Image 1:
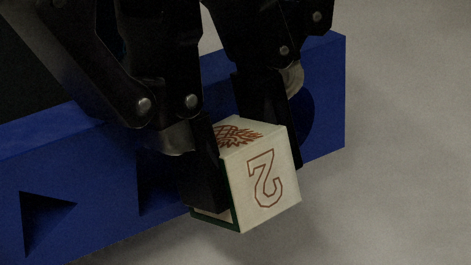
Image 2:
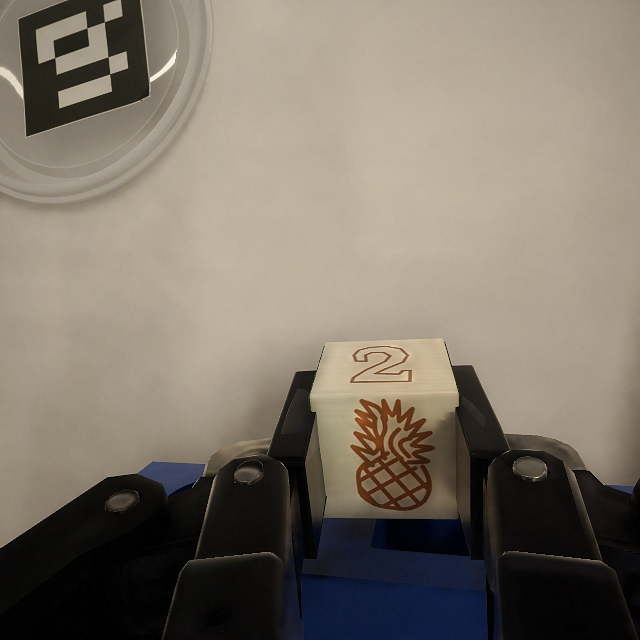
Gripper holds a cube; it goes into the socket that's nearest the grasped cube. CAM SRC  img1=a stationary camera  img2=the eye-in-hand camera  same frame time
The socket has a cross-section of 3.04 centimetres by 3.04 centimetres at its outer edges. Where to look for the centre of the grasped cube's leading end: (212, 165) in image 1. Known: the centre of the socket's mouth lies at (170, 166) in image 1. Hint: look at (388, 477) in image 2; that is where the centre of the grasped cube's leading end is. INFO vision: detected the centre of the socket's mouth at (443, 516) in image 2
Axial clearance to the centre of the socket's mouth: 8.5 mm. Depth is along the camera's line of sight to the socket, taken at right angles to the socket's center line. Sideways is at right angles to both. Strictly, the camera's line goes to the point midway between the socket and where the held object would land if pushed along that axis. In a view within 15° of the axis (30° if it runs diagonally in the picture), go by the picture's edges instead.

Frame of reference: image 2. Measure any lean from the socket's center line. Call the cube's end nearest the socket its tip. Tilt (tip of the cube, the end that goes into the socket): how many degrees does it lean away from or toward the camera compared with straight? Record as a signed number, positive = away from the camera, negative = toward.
10°
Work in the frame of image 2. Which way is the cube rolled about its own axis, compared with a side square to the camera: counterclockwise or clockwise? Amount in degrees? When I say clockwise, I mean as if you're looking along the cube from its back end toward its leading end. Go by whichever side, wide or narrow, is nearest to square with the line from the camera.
1 deg clockwise
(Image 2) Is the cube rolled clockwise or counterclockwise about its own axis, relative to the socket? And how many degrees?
5 deg counterclockwise
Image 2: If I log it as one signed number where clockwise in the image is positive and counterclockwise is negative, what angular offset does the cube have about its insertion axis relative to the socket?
-5°
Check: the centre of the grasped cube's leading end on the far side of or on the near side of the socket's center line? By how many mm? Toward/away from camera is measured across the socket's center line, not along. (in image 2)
1.3 mm to the far side
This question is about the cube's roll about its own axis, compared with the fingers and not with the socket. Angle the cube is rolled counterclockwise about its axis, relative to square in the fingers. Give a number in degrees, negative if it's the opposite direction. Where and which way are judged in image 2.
-1
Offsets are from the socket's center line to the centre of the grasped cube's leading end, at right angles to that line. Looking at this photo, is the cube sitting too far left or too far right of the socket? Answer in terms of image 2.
It's sitting too far left.
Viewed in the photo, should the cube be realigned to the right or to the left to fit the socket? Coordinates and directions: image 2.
Right
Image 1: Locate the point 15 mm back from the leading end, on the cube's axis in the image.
(238, 172)
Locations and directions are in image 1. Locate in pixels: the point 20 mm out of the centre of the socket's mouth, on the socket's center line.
(205, 185)
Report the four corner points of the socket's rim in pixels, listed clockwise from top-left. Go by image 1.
(134, 141), (201, 116), (204, 190), (139, 217)
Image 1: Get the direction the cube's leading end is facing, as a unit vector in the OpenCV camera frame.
[-0.63, -0.15, 0.76]
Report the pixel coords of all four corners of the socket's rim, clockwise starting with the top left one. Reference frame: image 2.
(384, 483), (504, 490), (522, 560), (370, 548)
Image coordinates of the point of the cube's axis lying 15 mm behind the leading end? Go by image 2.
(385, 421)
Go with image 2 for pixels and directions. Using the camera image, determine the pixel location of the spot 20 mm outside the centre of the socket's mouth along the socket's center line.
(442, 434)
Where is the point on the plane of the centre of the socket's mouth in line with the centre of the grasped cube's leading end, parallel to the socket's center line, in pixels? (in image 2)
(389, 511)
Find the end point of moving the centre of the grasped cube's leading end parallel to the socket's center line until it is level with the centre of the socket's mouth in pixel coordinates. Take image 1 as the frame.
(197, 157)
